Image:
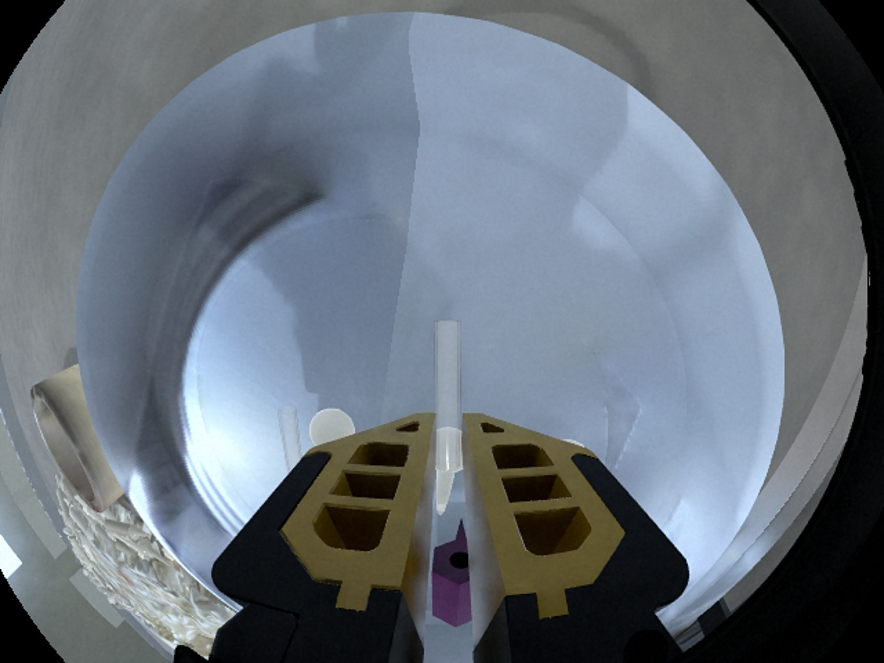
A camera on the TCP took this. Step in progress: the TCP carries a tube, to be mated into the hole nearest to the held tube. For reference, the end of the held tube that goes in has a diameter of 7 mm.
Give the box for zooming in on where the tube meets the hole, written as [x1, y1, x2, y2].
[270, 280, 600, 610]
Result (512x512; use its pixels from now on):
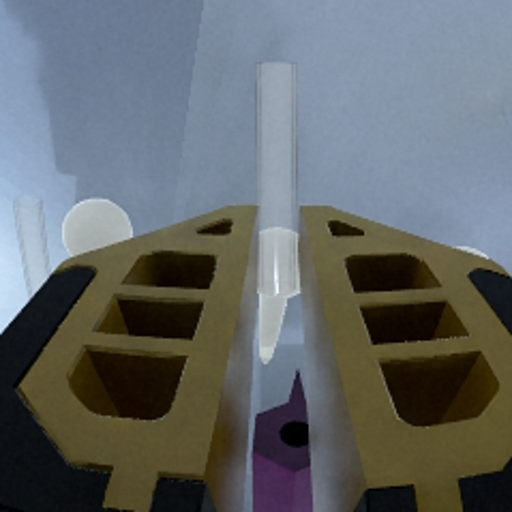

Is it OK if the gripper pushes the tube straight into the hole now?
Not yet. Tilt the tube's back end 12° nearer to the camera, pivoting on its leading end. Shift the tube 5.5 mm to the right and 1.5 mm nearer to the camera. Then guide it straight in.

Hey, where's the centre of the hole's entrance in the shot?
(296, 433)

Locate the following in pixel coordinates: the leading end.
(276, 287)

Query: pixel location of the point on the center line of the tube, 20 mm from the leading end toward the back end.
(276, 184)

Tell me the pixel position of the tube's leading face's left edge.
(257, 287)

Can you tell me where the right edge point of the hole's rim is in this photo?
(314, 434)

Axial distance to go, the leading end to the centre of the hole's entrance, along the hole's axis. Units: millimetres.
43.8 mm

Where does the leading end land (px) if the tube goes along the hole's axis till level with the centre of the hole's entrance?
(272, 427)

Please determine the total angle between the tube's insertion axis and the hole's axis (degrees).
12
